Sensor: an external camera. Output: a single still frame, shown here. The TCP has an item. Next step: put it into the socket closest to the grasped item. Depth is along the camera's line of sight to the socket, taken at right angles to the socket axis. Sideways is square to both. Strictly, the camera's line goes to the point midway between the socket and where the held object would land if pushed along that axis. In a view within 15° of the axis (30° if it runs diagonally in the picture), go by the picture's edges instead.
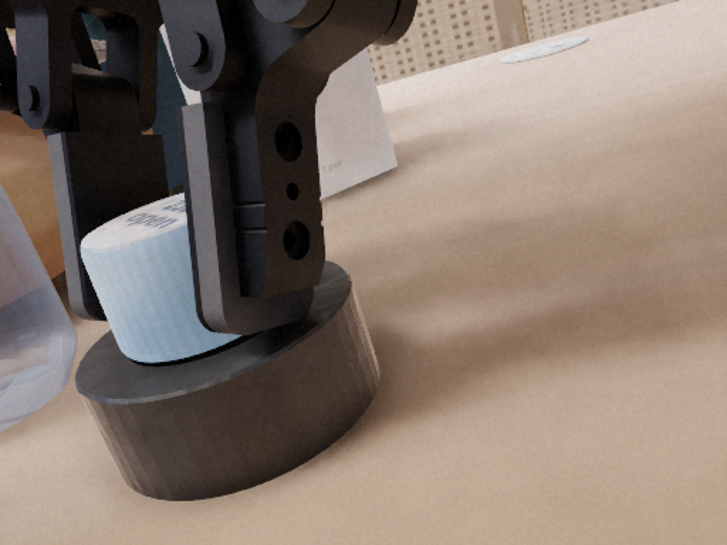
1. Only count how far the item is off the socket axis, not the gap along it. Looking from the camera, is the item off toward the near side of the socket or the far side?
Near side
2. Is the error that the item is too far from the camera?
No
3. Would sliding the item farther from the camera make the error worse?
No
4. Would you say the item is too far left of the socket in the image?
Yes
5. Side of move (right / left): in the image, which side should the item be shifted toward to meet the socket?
Right
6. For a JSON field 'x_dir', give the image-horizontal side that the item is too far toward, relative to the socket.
left
